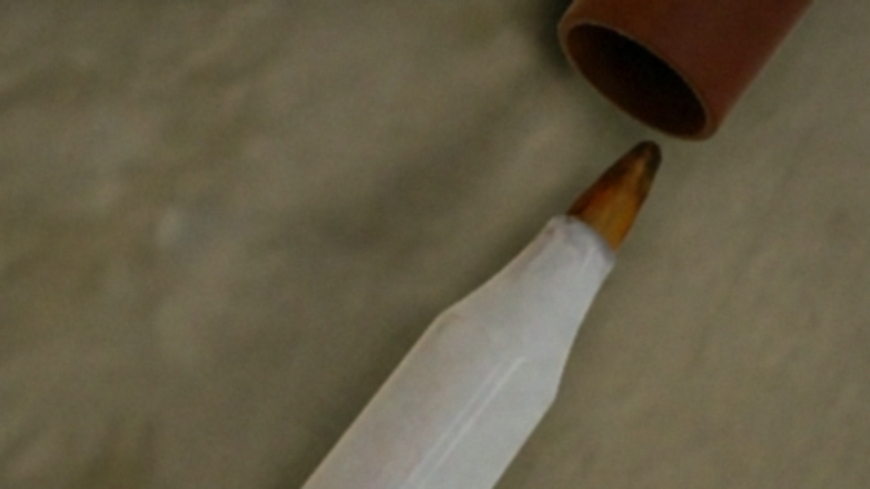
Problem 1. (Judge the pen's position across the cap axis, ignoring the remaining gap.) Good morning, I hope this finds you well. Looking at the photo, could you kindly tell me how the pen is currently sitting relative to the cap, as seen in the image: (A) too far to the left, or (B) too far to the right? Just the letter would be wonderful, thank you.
B

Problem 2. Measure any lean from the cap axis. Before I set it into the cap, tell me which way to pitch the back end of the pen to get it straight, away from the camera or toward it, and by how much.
Away from the camera by 5°

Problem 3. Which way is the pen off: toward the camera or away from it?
Away from the camera, 2.3 mm.

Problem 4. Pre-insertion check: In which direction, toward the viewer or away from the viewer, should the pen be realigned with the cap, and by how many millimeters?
Toward the viewer, 2.3 mm
